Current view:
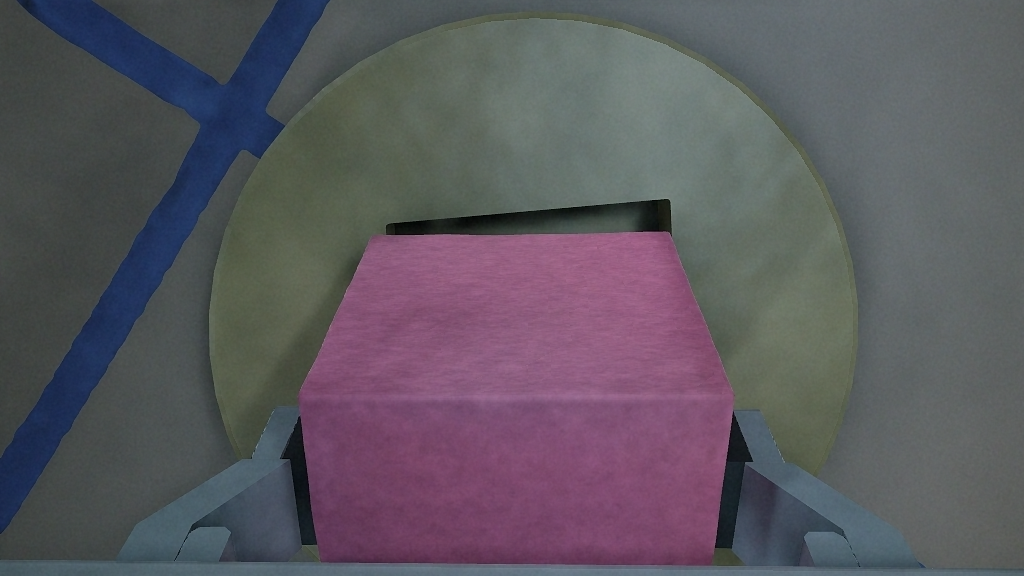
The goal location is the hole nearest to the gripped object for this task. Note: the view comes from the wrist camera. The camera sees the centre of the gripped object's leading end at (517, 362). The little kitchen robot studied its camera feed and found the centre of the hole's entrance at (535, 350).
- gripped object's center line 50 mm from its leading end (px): (518, 528)
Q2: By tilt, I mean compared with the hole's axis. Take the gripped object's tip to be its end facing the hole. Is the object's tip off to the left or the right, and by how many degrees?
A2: The right, 3°
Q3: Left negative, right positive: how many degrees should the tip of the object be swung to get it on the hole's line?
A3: -3°
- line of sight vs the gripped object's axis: 31°
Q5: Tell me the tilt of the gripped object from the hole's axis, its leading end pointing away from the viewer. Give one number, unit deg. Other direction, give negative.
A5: -14
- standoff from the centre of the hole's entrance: 9.7 mm
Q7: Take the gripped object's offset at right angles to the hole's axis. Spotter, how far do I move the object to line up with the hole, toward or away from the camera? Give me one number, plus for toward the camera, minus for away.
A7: -0.8 mm
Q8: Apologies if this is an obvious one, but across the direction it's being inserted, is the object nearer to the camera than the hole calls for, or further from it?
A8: nearer
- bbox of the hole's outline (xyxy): [380, 198, 681, 493]
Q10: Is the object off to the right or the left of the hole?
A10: It's off to the left.
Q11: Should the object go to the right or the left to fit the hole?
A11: It should go to the right.
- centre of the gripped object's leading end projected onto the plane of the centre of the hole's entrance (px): (516, 349)
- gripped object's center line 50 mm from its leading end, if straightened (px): (526, 455)
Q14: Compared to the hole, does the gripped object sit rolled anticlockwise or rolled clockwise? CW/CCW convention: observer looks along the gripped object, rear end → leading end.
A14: clockwise
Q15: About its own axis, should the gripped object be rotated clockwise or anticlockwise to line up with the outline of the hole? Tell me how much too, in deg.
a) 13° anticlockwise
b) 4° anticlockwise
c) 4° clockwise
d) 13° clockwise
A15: b
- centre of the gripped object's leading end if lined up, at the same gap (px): (538, 362)
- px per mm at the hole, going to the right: 4.6
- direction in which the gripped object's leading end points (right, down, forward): [0.01, -0.44, 0.90]
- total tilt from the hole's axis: 15°
